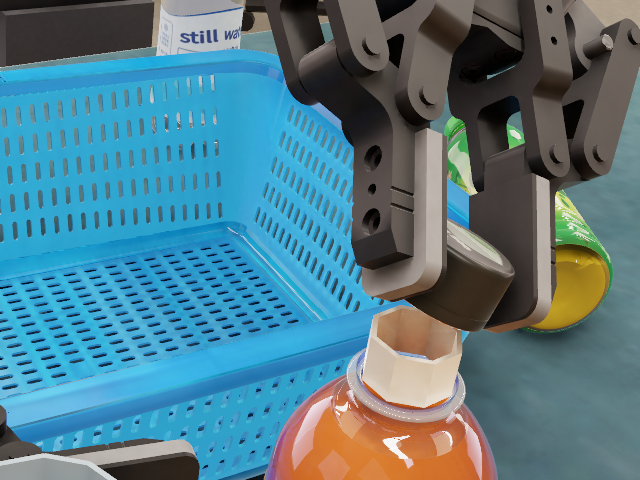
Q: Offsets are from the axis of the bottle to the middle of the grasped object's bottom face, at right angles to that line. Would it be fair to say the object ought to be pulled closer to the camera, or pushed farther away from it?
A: pushed
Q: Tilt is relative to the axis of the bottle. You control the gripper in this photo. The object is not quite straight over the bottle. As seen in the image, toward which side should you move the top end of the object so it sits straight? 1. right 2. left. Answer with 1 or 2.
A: 2
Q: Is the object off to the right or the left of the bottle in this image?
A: The right
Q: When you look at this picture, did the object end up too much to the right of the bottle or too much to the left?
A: right
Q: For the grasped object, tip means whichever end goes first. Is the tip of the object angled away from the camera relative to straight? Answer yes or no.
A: no
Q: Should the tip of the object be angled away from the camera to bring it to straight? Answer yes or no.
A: yes
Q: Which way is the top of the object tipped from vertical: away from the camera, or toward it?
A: away
